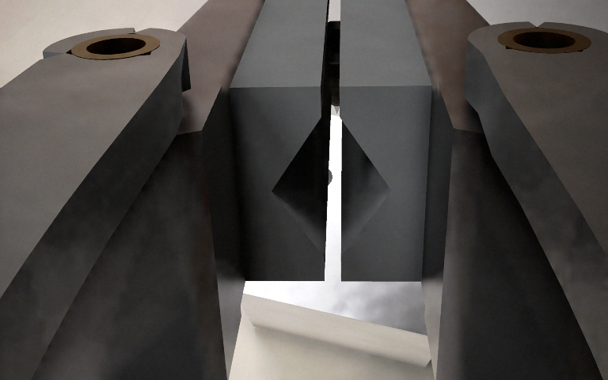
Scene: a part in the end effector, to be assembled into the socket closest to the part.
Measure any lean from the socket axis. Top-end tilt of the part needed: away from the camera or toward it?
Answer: The top end needs tilting 3° away from the camera.
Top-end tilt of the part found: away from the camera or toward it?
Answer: The top end is tilted 3° toward the camera.
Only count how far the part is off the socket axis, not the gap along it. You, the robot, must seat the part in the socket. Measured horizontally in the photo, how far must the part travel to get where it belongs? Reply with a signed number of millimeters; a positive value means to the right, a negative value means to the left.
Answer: -4 mm
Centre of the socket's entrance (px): (321, 176)
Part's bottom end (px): (337, 114)
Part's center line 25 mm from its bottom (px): (335, 47)
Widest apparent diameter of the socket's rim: 23 px
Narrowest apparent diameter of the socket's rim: 21 px
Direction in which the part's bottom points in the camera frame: [0.05, 0.32, 0.95]
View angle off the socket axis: 23 degrees
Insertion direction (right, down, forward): [0.05, 0.37, 0.93]
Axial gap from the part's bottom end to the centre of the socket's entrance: 30 mm
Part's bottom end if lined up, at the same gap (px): (316, 116)
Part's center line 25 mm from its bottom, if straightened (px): (335, 39)
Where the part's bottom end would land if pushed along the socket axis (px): (338, 175)
